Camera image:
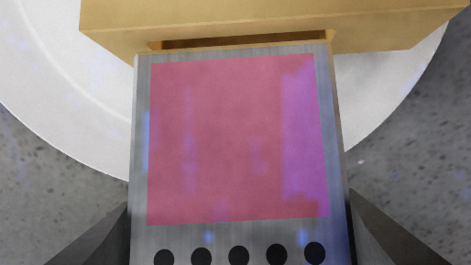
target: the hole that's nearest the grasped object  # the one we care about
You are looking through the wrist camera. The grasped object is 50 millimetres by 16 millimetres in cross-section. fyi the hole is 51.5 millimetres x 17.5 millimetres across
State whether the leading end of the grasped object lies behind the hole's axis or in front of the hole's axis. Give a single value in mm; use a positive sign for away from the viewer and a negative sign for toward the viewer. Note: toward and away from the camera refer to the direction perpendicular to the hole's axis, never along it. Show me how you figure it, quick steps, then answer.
Leading end at (234, 53), hole at (242, 46)
Gap along the axis ≈ 3.5 mm
Pushed straight in, it lands at (233, 40)
Its miss has a component of 5.6 px toward the viewer
Scale that way ≈ 1.19 px/mm
Offset = 5.6 / 1.19 = 4.7 mm
=> -4.7

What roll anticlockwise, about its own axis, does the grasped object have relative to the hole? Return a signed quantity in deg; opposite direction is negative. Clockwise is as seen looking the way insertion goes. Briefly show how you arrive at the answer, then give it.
Across its leading end, its midline runs from (144, 59) to (326, 46)
Matched to the hole, that would run from (143, 58) to (326, 47)
So it's rolled about 1° anticlockwise
=> 1

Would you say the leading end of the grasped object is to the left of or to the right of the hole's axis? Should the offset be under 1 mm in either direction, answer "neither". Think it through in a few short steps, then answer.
Leading end at (234, 53), hole at (242, 46)
Gap along the axis ≈ 3.5 mm
Pushed straight in, it lands at (233, 40)
Its miss has a component of 8.2 px to the left
Scale that way ≈ 3.56 px/mm
Offset = 8.2 / 3.56 = 2.3 mm
=> Left
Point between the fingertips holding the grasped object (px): (241, 219)
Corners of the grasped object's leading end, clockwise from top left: (132, 49), (331, 36), (322, 55), (153, 66)
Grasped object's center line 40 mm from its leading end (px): (240, 211)
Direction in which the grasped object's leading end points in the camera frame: [-0.05, -0.96, 0.26]
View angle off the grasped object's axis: 72°
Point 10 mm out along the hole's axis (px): (244, 79)
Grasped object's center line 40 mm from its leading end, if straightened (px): (241, 210)
